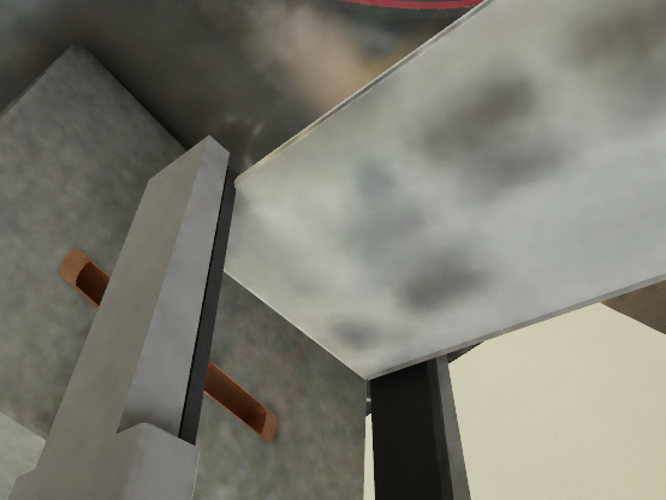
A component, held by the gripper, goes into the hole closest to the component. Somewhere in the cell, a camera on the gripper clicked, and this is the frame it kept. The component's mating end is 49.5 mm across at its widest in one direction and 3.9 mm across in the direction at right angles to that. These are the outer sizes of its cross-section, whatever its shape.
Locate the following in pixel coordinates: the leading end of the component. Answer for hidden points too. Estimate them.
x=278, y=308

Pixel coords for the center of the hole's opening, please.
x=180, y=355

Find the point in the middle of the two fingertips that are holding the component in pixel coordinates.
x=314, y=272

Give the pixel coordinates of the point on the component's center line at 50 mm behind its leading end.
x=553, y=174

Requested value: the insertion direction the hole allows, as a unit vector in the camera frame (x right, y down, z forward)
[-0.77, 0.42, 0.48]

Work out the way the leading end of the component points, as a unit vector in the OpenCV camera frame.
[-0.72, 0.40, 0.57]

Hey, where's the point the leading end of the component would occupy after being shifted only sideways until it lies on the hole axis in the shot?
x=289, y=301

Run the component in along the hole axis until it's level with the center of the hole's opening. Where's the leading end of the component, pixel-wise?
x=168, y=362

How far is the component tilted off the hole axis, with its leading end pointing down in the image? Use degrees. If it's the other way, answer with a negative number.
-0.2

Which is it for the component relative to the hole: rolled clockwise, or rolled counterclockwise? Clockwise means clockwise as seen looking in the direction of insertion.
Counterclockwise

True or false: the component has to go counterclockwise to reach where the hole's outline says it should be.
False.

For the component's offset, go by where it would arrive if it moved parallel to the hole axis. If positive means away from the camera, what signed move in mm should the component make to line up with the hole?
+4.2 mm

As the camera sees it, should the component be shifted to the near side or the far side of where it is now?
the far side

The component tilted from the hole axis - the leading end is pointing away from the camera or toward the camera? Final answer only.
Away
